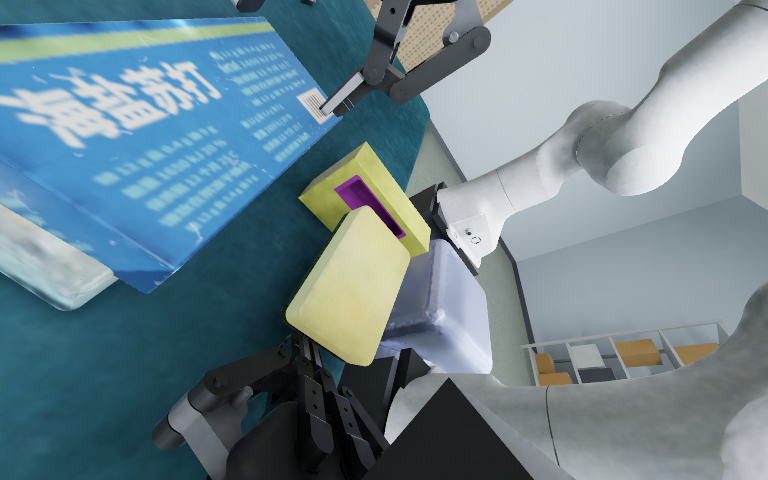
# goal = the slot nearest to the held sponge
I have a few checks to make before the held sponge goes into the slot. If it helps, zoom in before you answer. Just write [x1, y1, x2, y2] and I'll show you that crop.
[220, 110, 510, 400]
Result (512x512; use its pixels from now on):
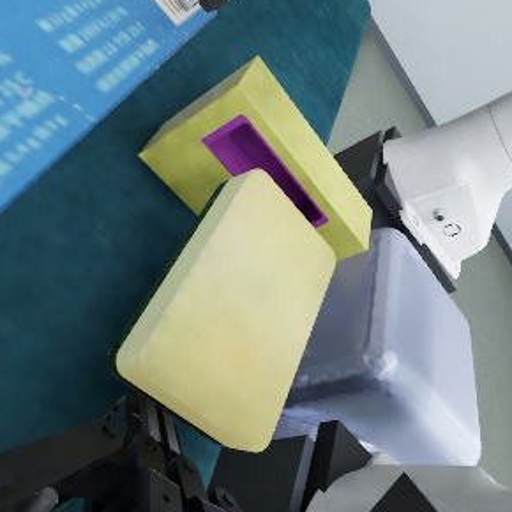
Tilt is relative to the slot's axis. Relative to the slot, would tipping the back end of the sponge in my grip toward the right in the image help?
Yes
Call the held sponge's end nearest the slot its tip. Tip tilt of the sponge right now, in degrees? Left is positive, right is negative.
-6°
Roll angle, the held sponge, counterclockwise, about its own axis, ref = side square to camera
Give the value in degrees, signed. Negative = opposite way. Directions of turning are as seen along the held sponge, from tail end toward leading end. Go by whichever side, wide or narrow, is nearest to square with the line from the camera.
-33
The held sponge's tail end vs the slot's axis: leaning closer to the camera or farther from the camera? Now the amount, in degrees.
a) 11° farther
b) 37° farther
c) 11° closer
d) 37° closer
a
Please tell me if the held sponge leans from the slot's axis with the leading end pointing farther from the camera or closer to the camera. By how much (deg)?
11° closer
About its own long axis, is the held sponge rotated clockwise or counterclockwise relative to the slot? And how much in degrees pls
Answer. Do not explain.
0°
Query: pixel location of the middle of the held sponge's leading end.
[284, 217]
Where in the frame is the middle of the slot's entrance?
[267, 182]
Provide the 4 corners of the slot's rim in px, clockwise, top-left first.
[208, 144], [245, 120], [323, 217], [286, 233]
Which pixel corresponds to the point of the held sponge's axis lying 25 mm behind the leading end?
[266, 252]
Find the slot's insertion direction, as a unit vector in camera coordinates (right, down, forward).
[0.20, -0.65, 0.73]
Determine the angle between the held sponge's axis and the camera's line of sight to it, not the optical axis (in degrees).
52
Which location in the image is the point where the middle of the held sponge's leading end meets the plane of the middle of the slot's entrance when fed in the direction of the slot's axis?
[294, 185]
